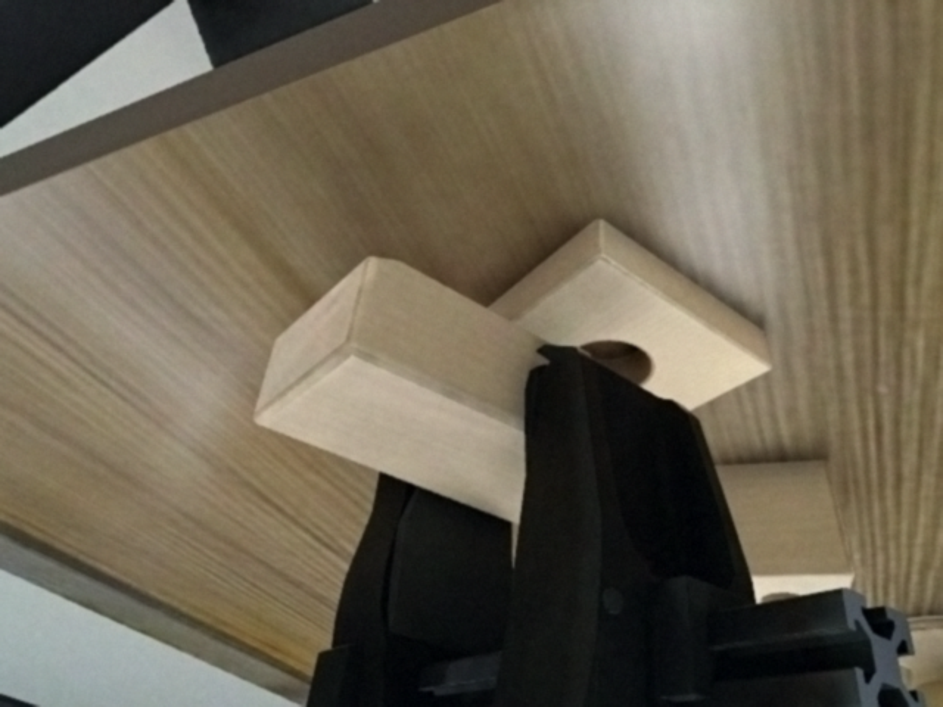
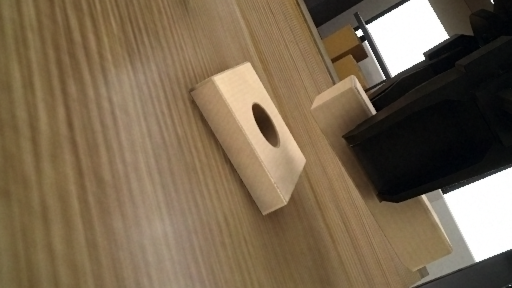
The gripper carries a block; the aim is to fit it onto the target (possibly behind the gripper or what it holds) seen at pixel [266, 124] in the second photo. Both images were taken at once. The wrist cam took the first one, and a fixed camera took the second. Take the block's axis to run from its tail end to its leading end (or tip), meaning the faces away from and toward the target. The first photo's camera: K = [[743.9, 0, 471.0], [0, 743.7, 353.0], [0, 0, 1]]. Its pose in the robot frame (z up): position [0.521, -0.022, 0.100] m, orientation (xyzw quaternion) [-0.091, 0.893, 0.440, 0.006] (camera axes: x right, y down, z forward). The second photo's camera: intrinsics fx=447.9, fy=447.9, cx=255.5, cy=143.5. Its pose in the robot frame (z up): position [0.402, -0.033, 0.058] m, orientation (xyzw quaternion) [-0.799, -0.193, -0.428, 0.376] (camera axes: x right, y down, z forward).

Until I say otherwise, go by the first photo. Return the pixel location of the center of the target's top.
[607, 369]
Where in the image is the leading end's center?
[486, 373]
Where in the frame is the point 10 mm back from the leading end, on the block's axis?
[480, 429]
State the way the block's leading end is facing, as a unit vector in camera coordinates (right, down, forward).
[0.10, -0.84, 0.54]
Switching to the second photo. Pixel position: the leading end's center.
[357, 181]
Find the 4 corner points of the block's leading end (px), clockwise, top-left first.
[312, 98], [398, 236], [409, 276], [306, 112]
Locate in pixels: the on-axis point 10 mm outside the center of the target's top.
[290, 111]
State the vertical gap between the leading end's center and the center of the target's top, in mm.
19 mm
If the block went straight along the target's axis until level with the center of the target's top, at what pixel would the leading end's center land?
[308, 203]
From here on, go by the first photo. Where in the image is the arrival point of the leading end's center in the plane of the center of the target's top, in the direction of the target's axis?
[494, 287]
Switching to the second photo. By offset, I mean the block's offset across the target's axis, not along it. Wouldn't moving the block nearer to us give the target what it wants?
Yes
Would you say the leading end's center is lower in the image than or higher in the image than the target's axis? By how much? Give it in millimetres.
lower, 31 mm
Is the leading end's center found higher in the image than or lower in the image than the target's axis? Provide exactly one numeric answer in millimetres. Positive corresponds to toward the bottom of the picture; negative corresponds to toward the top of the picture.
31
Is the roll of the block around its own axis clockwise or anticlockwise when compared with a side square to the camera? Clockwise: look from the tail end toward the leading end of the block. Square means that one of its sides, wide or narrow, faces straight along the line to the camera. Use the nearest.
anticlockwise
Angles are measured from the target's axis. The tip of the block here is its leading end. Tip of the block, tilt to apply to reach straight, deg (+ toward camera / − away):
-4°
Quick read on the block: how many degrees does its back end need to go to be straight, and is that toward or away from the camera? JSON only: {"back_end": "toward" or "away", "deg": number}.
{"back_end": "toward", "deg": 4}
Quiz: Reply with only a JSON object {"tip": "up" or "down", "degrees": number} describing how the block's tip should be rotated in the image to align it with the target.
{"tip": "up", "degrees": 4}
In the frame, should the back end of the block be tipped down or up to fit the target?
down
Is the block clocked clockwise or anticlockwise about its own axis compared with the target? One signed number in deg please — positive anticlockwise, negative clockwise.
-1
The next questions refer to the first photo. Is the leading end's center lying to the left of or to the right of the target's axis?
left
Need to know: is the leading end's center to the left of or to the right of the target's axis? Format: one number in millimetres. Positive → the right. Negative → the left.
-21
